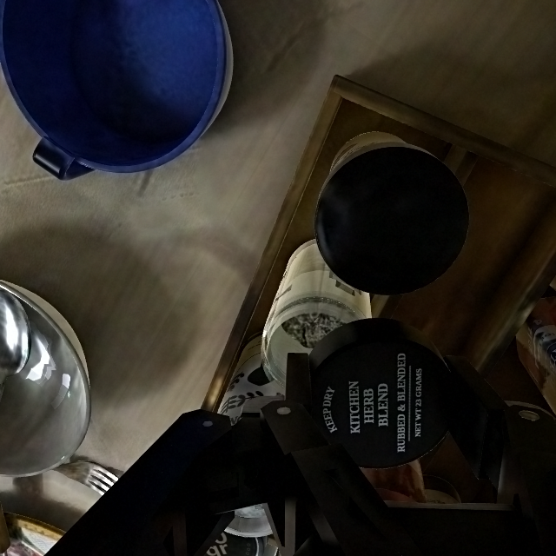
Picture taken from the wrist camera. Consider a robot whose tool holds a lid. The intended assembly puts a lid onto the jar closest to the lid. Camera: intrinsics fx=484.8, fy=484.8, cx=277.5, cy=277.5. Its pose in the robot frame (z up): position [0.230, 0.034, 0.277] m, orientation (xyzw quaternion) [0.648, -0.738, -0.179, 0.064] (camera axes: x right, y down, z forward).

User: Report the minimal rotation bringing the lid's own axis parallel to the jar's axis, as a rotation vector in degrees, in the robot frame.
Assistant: [-7, -1, 0]

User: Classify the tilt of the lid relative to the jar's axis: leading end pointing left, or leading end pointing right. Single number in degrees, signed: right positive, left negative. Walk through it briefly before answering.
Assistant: Leading end at (372, 383)
10 mm back along its center line: (377, 399)
If it were straight, that would be at (374, 400)
The difference has a component of 3.7 px right
At about 3.16 px/mm, that's 3.7 / 3.16 = 1.2 mm
Its rear end leans asin(1.2 / 10) = 7° that way, so its leading end points left
So: -7

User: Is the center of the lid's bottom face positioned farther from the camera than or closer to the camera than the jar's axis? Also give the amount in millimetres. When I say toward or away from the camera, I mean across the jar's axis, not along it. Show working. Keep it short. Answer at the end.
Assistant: Leading end at (372, 383), jar at (315, 359)
Gap along the axis ≈ 24.2 mm
Pushed straight on, it lands at (370, 349)
Its miss has a component of 12.4 px closer to the camera
Scale that way ≈ 2.25 px/mm
Offset = 12.4 / 2.25 = 5.5 mm
So: closer, 5.5 mm

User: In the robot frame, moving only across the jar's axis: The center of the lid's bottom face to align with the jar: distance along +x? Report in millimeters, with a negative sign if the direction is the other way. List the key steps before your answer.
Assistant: Move right ≈ -21.2 mm, along [-0.13, -0.99, 0.00]
Move farther from the camera ≈ 5.5 mm, along [-0.99, 0.13, 0.00]
x: -21.2 × -0.13 + 5.5 × -0.99 = -2.7 mm
So: -2.7

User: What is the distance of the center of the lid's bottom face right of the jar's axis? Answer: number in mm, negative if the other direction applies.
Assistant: 21.2

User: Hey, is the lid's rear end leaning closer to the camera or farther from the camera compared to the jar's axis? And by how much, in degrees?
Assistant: closer, 2 degrees

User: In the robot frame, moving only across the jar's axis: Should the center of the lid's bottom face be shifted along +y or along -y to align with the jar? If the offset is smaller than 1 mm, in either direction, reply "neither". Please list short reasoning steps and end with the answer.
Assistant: Move right ≈ -21.2 mm, along [-0.13, -0.99, 0.00]
Move farther from the camera ≈ 5.5 mm, along [-0.99, 0.13, 0.00]
y: -21.2 × -0.99 + 5.5 × 0.13 = 21.7 mm
So: +y

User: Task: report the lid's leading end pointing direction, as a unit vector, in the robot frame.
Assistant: [-0.02, 0.12, -0.99]

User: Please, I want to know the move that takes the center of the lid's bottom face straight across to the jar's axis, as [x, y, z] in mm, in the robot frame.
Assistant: [-2.7, 21.7, 0.0]
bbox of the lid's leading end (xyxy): [301, 317, 445, 443]
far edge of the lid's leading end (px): (369, 443)
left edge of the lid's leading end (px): (300, 383)
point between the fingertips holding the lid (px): (371, 377)
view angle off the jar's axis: 30 degrees
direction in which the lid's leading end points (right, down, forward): [0.02, -0.32, 0.95]
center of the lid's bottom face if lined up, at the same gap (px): (310, 393)
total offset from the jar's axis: 21.9 mm
